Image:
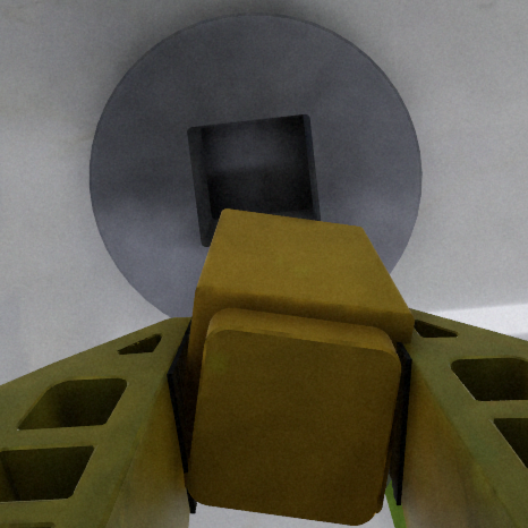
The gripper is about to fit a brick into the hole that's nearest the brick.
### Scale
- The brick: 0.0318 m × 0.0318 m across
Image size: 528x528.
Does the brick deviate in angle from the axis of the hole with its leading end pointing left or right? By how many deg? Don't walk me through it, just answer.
Right, 1°
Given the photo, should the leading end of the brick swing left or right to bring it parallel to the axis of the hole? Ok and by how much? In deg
Left, 1°
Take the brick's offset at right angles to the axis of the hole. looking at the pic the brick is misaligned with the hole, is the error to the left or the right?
to the right
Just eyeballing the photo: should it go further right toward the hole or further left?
It should go further left.
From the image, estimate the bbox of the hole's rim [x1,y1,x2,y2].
[186, 113, 322, 247]
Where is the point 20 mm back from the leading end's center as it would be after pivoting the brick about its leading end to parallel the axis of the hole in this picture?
(287, 332)
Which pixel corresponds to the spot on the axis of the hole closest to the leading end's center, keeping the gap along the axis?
(252, 205)
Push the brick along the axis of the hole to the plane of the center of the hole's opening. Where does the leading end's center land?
(280, 246)
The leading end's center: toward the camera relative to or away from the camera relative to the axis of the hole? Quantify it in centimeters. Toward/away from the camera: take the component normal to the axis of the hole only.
Away, 1.8 cm
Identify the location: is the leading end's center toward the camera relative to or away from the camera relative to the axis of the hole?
Away
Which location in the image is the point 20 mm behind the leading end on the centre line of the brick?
(286, 334)
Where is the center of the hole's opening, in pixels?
(255, 181)
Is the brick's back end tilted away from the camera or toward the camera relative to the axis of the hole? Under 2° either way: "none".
none
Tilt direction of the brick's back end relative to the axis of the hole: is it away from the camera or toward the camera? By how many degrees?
Away, 1°
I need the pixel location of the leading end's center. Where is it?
(283, 285)
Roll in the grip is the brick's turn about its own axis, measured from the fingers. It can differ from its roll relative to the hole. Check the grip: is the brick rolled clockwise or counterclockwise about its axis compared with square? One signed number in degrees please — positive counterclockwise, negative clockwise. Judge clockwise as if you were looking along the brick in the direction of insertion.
-10
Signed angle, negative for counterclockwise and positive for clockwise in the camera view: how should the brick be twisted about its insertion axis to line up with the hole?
-14°
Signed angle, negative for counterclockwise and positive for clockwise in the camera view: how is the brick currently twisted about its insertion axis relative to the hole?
14°
